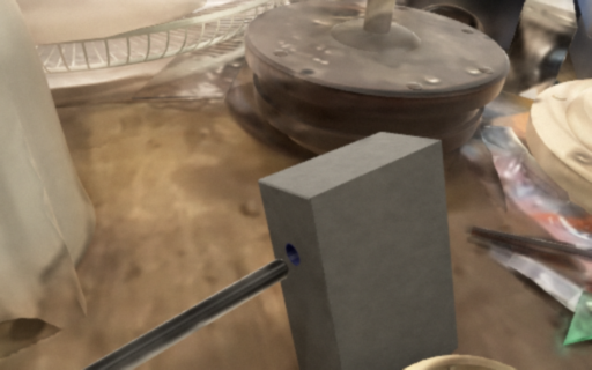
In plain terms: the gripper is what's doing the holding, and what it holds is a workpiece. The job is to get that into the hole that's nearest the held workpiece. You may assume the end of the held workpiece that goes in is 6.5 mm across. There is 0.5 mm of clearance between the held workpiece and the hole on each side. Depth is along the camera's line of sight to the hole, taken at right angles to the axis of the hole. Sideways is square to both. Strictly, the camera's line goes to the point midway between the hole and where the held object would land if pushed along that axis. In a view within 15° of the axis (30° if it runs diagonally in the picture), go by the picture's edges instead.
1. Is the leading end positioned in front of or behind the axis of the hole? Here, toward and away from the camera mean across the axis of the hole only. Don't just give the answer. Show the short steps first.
Leading end at (284, 266), hole at (292, 254)
Gap along the axis ≈ 7.9 mm
Pushed straight in, it lands at (303, 256)
Its miss has a component of 9.3 px toward the viewer
Scale that way ≈ 1.34 px/mm
Offset = 9.3 / 1.34 = 6.9 mm
Answer: in front
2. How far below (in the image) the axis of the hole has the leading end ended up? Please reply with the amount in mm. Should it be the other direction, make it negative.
2.3
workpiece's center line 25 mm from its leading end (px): (215, 306)
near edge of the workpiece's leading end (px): (287, 264)
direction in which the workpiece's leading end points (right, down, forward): [0.79, -0.39, 0.48]
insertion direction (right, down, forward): [0.81, -0.34, 0.49]
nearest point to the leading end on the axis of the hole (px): (273, 264)
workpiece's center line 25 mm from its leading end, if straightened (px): (213, 302)
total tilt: 3°
